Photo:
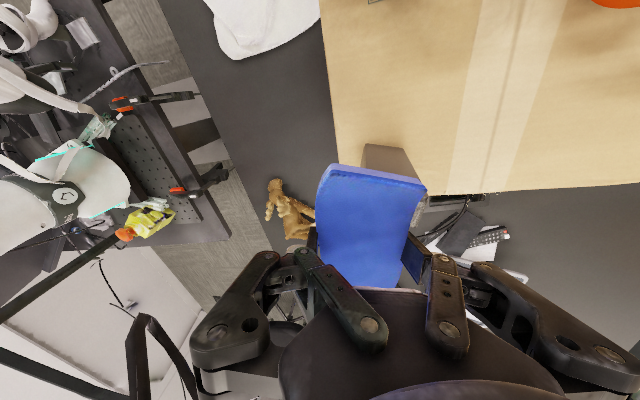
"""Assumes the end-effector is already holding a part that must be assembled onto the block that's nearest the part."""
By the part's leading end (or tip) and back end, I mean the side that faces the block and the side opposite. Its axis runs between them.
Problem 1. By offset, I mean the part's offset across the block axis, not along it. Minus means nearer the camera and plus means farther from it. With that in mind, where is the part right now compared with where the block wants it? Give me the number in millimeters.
+12.9 mm
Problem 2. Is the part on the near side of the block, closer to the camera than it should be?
No
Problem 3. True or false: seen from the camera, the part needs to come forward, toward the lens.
True
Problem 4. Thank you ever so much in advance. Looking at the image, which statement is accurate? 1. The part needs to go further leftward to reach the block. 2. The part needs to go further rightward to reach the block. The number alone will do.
2
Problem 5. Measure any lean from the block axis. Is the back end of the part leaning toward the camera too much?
Yes
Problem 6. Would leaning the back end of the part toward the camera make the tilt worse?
Yes
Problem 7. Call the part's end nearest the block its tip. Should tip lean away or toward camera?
toward
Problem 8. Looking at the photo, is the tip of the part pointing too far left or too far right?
It's pointing too far left.
